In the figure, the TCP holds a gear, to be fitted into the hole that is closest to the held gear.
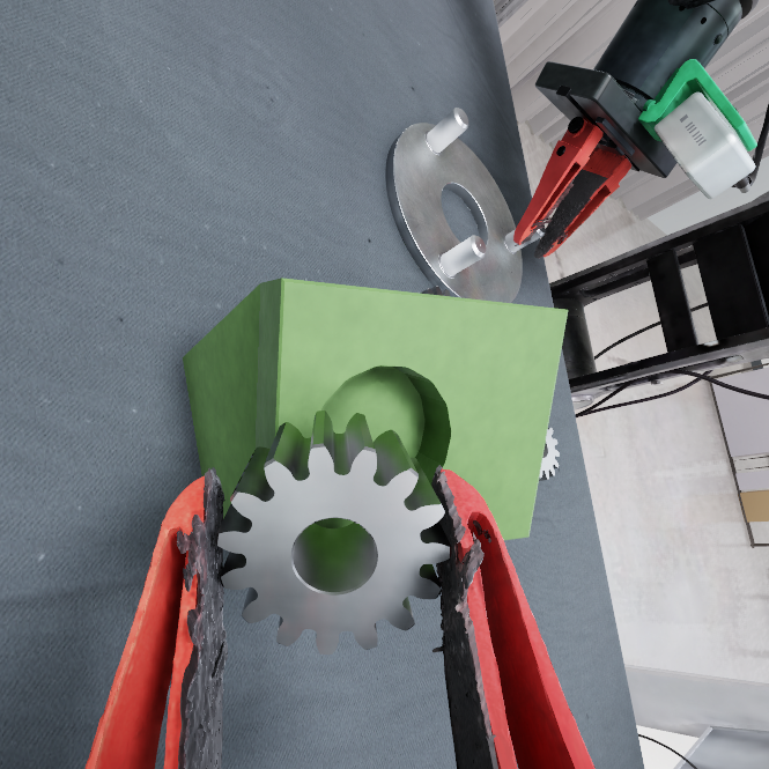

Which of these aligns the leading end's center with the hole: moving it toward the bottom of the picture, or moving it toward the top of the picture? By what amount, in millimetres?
5.9 mm up
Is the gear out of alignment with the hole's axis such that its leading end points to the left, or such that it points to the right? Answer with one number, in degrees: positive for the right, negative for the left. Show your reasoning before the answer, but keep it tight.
Leading end at (333,498)
20 mm back along its center line: (334,541)
If it were straight, that would be at (369,536)
The difference has a component of 33.4 px to the left
At about 4.9 px/mm, that's 33.4 / 4.9 = 6.8 mm
Its back end leans asin(6.8 / 20) = 20° that way, so its leading end points to the right
=> 20
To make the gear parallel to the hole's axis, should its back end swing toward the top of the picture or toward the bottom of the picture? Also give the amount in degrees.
1° up
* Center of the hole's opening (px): (385,443)
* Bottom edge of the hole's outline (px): (383,515)
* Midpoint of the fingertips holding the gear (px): (333,493)
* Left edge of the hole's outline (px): (310,451)
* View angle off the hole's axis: 31°
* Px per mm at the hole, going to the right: 3.2
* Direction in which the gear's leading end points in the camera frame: [-0.04, -0.26, 0.96]
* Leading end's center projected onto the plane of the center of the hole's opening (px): (309,473)
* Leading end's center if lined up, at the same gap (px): (418,462)
